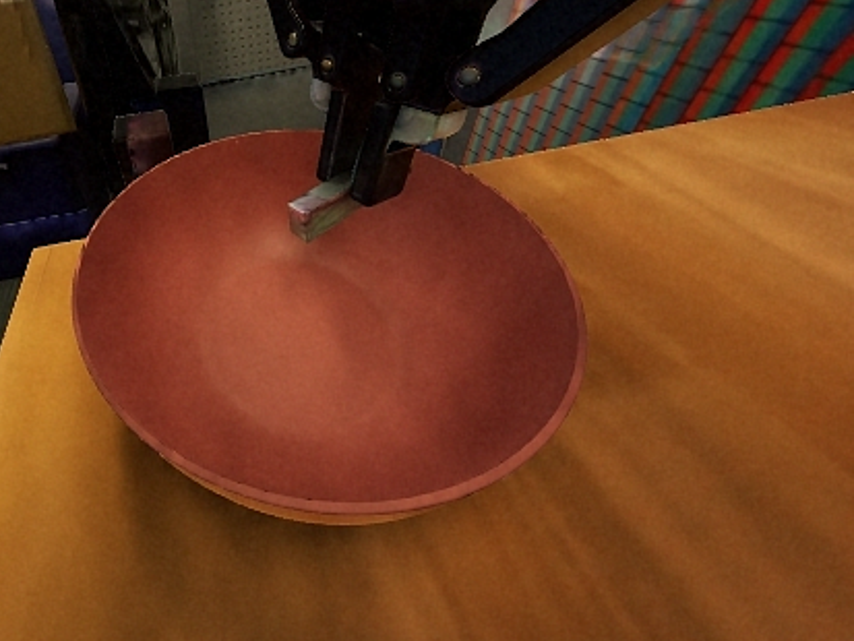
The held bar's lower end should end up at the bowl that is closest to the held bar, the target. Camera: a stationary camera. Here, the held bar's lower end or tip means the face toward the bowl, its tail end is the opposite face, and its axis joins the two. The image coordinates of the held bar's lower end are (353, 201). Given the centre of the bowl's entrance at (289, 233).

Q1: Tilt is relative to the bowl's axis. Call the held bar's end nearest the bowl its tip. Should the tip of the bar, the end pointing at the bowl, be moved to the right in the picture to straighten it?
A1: No
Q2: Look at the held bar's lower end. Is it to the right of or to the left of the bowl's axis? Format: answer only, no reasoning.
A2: right
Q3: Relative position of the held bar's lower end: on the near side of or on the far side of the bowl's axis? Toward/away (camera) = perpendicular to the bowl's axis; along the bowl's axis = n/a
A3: far side
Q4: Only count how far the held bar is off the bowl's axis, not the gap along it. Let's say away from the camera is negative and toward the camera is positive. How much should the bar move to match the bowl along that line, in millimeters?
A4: +13.6 mm
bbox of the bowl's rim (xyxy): [76, 131, 578, 498]
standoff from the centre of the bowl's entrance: 6.9 mm
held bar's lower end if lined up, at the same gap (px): (288, 219)
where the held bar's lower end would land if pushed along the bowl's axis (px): (352, 215)
